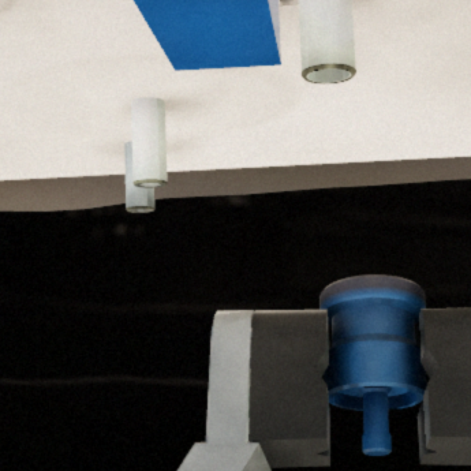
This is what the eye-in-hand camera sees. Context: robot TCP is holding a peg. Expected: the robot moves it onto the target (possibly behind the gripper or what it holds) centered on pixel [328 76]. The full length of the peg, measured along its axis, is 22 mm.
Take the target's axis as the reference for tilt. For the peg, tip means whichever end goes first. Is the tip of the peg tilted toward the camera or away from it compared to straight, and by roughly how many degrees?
Away from the camera, 18.1°
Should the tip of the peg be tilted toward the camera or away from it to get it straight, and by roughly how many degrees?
Toward the camera, 18.1°
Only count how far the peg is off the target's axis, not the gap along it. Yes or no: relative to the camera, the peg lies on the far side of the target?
No
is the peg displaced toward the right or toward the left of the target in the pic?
toward the right
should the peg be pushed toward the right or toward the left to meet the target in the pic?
toward the left
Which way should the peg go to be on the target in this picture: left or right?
left
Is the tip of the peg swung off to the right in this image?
Yes.
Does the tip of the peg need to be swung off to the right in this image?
No.
